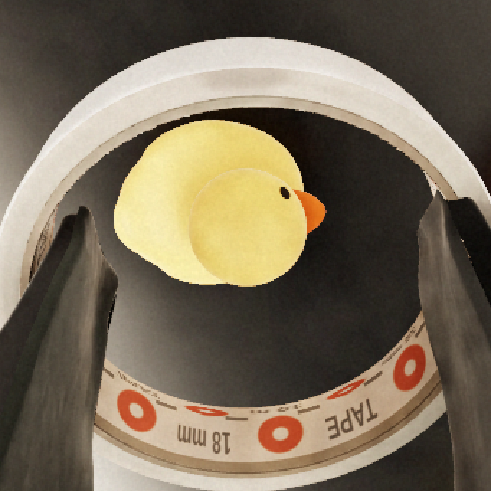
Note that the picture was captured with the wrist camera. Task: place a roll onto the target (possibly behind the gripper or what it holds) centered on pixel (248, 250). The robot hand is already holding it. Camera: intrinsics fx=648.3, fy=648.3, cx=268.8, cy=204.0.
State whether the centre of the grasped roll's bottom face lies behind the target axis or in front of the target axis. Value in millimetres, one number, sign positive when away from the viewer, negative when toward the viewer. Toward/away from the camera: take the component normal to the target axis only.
-4
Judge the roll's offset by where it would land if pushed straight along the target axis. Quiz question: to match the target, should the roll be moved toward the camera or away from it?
Away from it
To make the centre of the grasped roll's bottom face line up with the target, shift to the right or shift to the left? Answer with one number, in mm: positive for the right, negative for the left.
-1
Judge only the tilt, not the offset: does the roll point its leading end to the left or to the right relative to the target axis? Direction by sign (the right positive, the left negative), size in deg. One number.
-1
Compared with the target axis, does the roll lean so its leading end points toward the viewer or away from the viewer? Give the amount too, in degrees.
toward, 6°
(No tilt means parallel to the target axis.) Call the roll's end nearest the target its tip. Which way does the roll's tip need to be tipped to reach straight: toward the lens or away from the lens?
Away from the lens, by 6°.
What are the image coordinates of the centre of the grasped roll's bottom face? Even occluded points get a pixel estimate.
(251, 262)
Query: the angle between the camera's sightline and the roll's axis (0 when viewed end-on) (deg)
32°
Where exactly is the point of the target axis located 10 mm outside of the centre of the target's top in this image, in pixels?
(249, 271)
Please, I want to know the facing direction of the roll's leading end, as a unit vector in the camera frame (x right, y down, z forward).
[-0.08, -0.45, 0.89]
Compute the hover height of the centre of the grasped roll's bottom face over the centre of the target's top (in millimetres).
14 mm
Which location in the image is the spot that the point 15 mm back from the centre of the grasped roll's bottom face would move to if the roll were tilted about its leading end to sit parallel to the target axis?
(254, 299)
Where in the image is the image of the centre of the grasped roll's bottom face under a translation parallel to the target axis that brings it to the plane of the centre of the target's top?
(249, 233)
